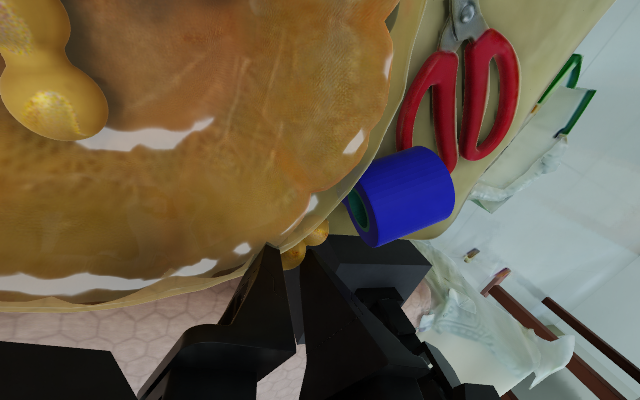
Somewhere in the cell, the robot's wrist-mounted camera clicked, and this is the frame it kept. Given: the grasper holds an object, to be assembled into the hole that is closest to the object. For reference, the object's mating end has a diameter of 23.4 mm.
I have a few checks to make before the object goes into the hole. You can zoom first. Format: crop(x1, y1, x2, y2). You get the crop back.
crop(280, 150, 380, 250)
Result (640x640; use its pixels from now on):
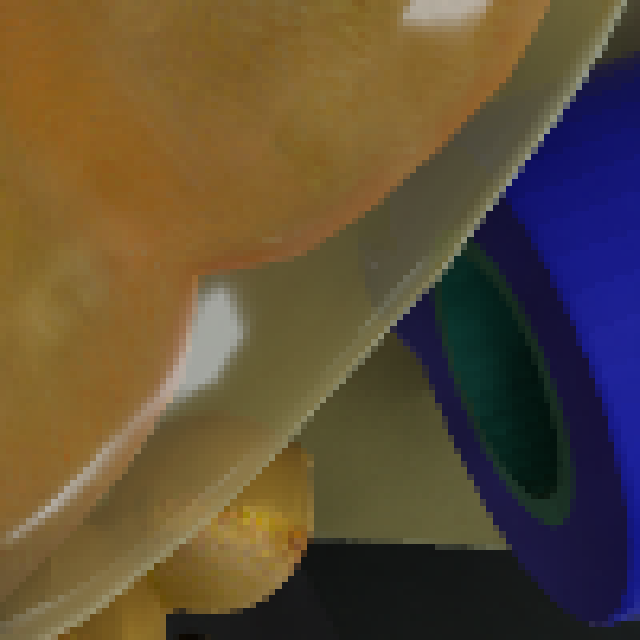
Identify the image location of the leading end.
[305, 452]
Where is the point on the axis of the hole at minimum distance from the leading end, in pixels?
[298, 451]
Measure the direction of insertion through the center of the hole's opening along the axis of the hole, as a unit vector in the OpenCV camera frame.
[0.93, -0.33, 0.16]
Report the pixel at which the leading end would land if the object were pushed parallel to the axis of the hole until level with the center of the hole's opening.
[508, 377]
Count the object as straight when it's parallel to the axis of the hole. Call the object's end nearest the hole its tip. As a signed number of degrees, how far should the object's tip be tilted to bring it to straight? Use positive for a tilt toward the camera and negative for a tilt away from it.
-4°
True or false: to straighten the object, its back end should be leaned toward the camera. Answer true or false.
true
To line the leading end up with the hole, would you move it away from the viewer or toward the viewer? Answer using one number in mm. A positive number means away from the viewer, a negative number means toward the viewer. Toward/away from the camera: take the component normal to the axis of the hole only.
3.3
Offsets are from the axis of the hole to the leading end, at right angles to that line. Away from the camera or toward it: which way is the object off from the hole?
toward
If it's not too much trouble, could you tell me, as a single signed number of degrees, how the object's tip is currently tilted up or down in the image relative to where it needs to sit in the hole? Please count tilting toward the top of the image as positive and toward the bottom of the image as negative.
+12°
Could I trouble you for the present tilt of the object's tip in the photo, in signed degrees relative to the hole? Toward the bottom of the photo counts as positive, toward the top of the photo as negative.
-12°
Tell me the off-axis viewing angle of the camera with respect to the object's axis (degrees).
85
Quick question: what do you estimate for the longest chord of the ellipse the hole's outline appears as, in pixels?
258
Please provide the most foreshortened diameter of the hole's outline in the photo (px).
76
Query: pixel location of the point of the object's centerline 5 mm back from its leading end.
[260, 480]
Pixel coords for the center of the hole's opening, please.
[497, 377]
